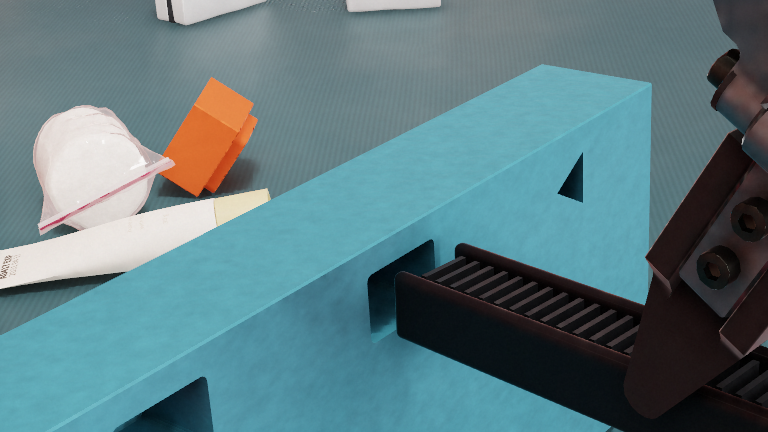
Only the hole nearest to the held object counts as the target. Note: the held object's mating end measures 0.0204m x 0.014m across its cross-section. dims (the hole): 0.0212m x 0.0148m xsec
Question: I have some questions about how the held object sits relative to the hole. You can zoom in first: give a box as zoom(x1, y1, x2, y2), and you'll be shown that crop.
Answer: zoom(300, 22, 710, 432)
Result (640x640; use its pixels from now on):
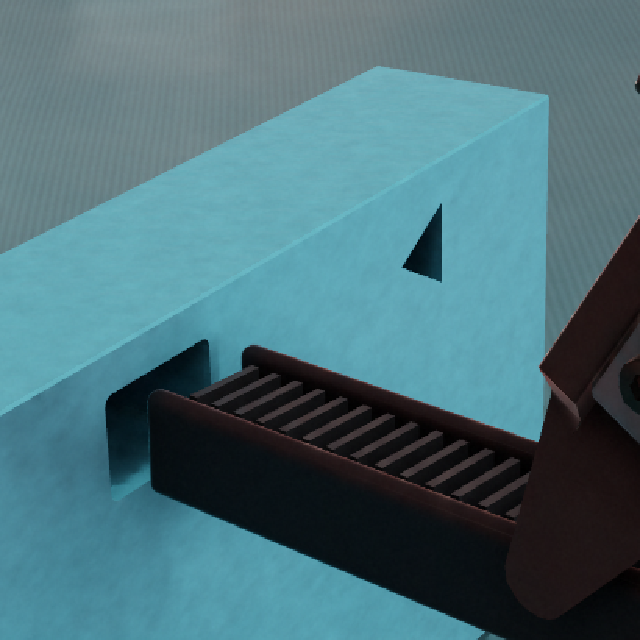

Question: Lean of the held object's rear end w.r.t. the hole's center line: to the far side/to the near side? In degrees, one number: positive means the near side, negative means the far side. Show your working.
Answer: If it were straight, the held object would be seen about 56° from end-on
It's seen about 52° from end-on
Its rear end leans 56 - 52 = 4° to the near side, so its leading end points to the far side
Final answer: 4

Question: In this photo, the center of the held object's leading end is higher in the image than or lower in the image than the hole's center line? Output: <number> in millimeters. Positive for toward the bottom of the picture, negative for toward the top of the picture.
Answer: -1.9

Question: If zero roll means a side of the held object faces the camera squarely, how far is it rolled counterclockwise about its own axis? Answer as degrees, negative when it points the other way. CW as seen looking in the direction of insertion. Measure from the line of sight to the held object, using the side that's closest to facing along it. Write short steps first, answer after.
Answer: Across its leading end, its midline runs from [198, 364] to [201, 464]
Square to the camera, that would run from [220, 363] to [180, 467]
So it's rolled about 34° counterclockwise
Final answer: 34

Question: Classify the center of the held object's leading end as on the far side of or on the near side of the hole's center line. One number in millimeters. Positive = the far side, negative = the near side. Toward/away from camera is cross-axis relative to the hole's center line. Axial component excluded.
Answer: 2.4

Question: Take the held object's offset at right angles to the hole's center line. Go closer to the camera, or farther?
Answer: Closer.

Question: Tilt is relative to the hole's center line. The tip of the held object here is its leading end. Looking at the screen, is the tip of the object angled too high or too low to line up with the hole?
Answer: Too high

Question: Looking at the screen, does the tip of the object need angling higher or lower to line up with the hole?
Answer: Lower
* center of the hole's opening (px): [161, 419]
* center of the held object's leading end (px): [200, 415]
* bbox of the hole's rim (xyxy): [104, 335, 213, 505]
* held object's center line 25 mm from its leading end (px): [355, 474]
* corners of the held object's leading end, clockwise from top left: [142, 391], [253, 338], [254, 436], [146, 493]
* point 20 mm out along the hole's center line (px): [291, 458]
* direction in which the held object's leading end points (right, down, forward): [-0.71, -0.25, 0.66]
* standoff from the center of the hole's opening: 4.0 mm
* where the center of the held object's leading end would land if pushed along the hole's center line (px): [175, 407]
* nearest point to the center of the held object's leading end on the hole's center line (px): [185, 426]
